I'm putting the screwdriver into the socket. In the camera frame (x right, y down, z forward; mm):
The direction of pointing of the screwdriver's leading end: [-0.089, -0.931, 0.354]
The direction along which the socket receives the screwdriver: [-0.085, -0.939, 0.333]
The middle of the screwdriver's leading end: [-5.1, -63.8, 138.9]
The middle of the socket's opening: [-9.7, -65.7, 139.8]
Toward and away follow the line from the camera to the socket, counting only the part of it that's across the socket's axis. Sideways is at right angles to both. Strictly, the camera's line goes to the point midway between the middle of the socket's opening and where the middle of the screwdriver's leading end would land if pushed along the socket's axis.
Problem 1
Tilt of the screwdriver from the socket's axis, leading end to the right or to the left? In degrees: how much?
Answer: 0°
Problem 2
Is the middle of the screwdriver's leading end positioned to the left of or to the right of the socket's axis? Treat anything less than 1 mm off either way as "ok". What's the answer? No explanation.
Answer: Right
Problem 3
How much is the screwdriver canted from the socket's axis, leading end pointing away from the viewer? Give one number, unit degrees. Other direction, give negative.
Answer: +1
